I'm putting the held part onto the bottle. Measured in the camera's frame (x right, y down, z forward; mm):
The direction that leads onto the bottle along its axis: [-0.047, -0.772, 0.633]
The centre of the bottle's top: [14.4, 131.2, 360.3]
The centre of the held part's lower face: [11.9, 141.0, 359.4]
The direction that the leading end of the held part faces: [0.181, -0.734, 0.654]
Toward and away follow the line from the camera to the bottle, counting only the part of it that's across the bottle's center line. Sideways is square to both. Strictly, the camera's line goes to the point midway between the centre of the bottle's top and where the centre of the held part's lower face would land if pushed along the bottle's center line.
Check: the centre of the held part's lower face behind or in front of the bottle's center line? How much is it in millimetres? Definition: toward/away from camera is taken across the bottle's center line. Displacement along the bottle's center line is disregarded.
5 mm behind
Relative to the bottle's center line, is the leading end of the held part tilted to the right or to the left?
right
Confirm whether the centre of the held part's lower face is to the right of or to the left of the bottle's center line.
left
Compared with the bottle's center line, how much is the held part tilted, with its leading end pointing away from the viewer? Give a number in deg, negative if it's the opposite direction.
3
